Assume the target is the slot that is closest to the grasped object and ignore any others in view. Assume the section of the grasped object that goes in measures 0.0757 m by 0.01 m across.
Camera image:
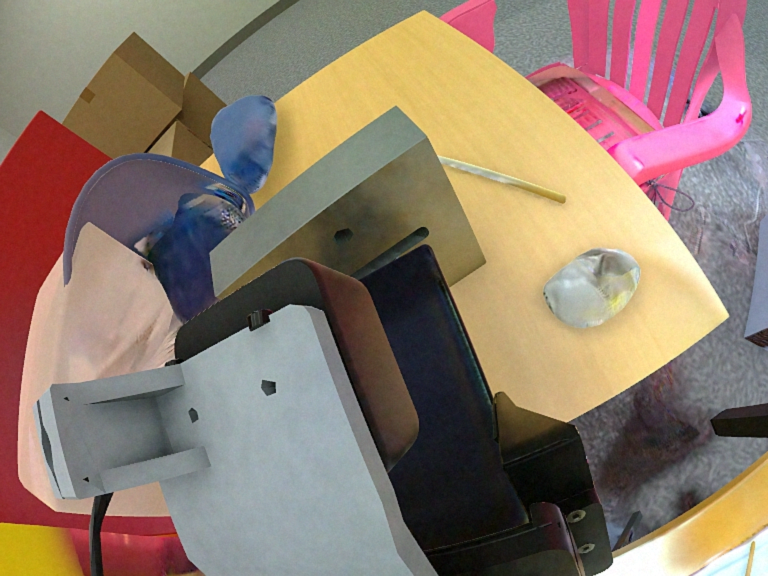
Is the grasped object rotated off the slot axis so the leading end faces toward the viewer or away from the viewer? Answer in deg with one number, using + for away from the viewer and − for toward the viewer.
9
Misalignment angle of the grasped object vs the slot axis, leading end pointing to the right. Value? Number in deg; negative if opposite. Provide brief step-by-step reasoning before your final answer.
Leading end at (375, 273)
50 mm back along its center line: (394, 341)
If it were straight, that would be at (410, 341)
The difference has a component of 14.3 px to the left
At about 1.86 px/mm, that's 14.3 / 1.86 = 7.7 mm
Its back end leans asin(7.7 / 50) = 9° that way, so its leading end points to the right
=> 9
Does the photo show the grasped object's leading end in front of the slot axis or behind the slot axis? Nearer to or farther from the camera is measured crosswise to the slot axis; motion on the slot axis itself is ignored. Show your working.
Leading end at (375, 273), slot at (375, 265)
Gap along the axis ≈ 4.2 mm
Pushed straight in, it lands at (373, 268)
Its miss has a component of 1.8 px away from the viewer
Scale that way ≈ 0.92 px/mm
Offset = 1.8 / 0.92 = 2.0 mm
=> behind
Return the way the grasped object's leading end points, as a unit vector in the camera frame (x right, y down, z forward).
[-0.21, -0.74, 0.64]
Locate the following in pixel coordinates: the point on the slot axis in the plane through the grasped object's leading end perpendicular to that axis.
(377, 270)
